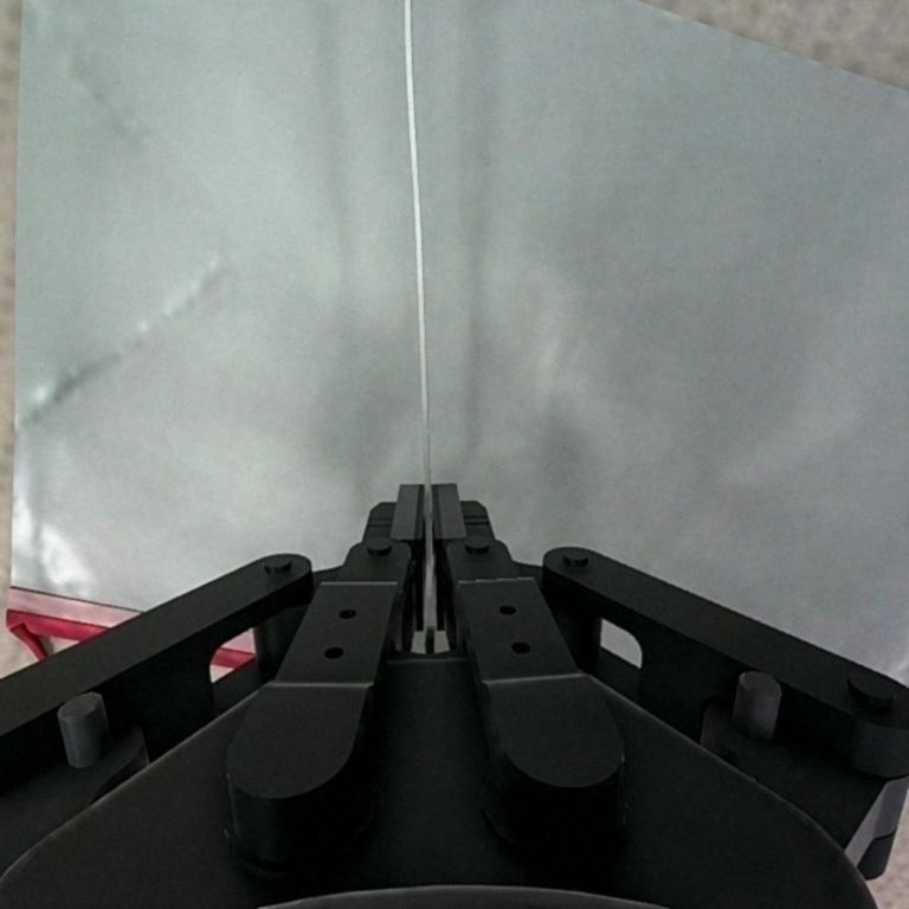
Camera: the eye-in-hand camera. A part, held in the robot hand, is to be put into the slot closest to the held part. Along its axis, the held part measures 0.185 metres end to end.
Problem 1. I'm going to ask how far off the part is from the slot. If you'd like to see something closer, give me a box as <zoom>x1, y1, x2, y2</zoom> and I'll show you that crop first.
<zoom>310, 420, 600, 710</zoom>
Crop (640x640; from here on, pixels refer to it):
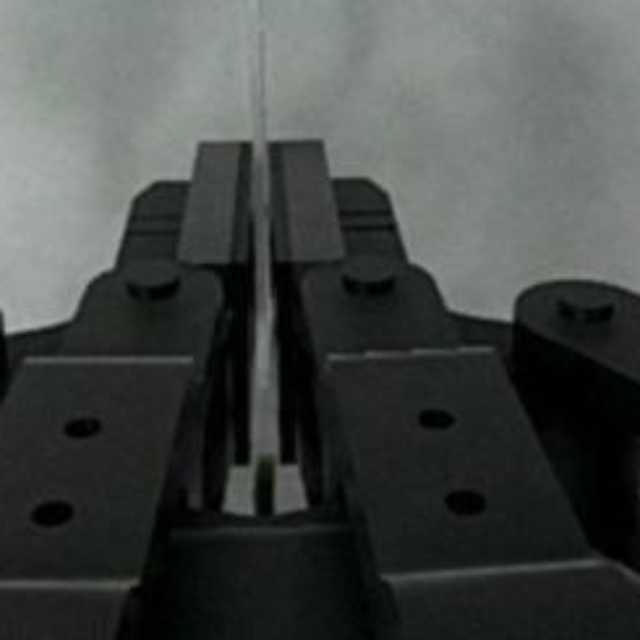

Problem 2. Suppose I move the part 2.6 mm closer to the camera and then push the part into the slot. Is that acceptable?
Not yet. That move goes the wrong way. Move the part 2.6 mm farther from the camera. Then slide it straight in.
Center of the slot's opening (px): (263, 493)
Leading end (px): (264, 382)
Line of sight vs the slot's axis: 53°
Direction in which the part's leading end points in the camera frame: [0.01, 0.94, 0.33]
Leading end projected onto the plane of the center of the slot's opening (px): (264, 505)
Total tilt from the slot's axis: 1°
